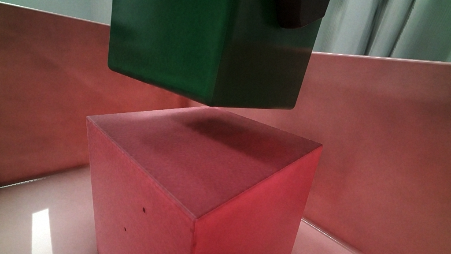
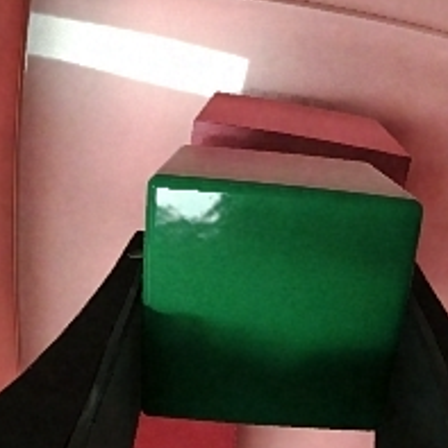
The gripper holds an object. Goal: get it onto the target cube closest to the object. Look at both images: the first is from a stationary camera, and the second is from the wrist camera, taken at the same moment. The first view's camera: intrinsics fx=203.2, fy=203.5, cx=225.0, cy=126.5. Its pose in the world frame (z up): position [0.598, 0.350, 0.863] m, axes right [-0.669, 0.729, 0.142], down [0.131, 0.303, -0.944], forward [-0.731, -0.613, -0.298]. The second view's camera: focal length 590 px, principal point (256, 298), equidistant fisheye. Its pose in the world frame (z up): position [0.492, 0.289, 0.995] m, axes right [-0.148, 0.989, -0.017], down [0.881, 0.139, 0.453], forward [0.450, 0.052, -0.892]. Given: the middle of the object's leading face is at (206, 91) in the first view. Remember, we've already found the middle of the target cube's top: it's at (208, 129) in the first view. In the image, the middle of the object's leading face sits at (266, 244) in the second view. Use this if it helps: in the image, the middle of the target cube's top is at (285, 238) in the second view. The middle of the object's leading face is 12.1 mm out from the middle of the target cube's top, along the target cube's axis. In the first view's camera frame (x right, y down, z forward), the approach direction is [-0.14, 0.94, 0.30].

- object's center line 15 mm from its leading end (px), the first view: (215, 48)
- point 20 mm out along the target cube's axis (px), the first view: (216, 70)
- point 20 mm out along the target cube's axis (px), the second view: (287, 267)
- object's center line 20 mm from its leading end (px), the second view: (269, 268)
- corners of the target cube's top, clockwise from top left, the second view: (192, 117), (413, 156), (363, 343), (168, 314)
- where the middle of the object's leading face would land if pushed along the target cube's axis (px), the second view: (266, 228)
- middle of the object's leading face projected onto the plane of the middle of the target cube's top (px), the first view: (203, 124)

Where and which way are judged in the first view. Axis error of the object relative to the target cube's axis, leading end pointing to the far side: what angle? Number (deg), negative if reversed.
-3

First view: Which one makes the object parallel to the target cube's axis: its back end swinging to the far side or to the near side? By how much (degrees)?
3 degrees to the near side

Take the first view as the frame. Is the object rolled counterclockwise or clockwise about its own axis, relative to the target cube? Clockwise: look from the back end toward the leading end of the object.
counterclockwise

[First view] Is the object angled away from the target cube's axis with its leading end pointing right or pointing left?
left

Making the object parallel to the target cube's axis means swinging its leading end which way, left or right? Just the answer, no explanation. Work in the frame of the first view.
right

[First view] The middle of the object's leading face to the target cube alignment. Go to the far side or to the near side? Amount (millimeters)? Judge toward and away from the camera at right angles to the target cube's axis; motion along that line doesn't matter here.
5.5 mm to the near side

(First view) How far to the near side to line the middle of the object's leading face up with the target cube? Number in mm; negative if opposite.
5.5
